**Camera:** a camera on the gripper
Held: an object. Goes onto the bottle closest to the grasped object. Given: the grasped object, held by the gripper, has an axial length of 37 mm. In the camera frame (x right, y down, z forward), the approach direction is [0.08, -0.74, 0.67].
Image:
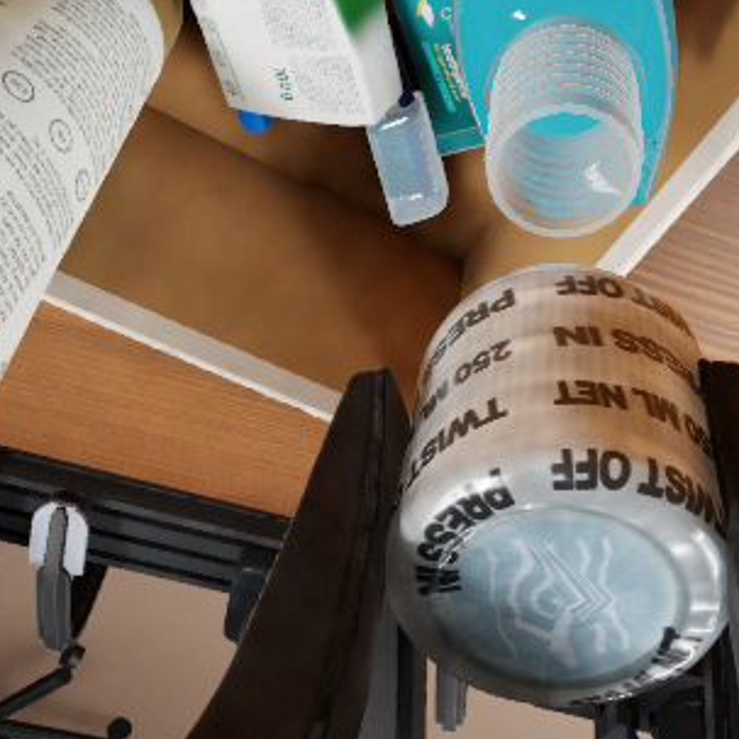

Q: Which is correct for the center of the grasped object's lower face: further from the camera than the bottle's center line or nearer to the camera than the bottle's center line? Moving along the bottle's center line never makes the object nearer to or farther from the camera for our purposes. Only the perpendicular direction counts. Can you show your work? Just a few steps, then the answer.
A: Leading end at [560, 377], bottle at [563, 174]
Gap along the axis ≈ 47.8 mm
Pushed straight on, it lands at [564, 156]
Its miss has a component of 18.2 px nearer to the camera
Scale that way ≈ 5.78 px/mm
Offset = 18.2 / 5.78 = 3.1 mm
=> nearer
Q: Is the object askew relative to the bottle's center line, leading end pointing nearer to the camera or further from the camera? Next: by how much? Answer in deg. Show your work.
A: If it were straight, the object would be seen about 44° from end-on
It's seen about 33° from end-on
Its back end leans 44 - 33 = 11° nearer to the camera, so its leading end points further from the camera
=> further, 11 degrees
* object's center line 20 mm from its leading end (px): [558, 484]
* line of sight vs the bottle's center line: 33 degrees
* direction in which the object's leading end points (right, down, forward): [0.10, -0.59, 0.80]
